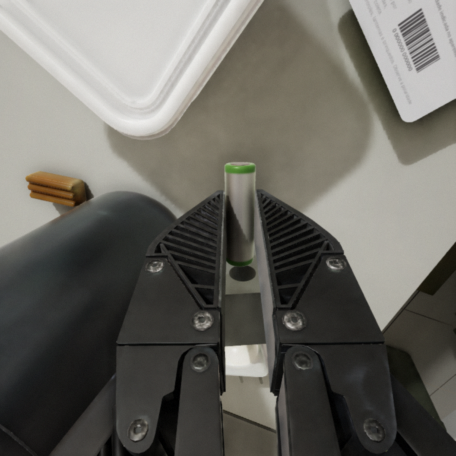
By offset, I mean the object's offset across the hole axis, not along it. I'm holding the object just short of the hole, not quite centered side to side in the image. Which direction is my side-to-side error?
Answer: Leftward.
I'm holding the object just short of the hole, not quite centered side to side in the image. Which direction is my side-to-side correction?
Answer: Rightward.
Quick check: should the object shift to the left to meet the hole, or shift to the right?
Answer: It should shift to the right.
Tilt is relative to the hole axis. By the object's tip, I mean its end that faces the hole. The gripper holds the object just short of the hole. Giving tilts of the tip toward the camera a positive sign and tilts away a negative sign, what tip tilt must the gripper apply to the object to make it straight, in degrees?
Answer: -6°
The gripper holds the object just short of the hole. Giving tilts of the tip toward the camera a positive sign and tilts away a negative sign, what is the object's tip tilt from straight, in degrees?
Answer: +6°
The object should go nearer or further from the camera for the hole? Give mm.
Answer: Further, 4.7 mm.
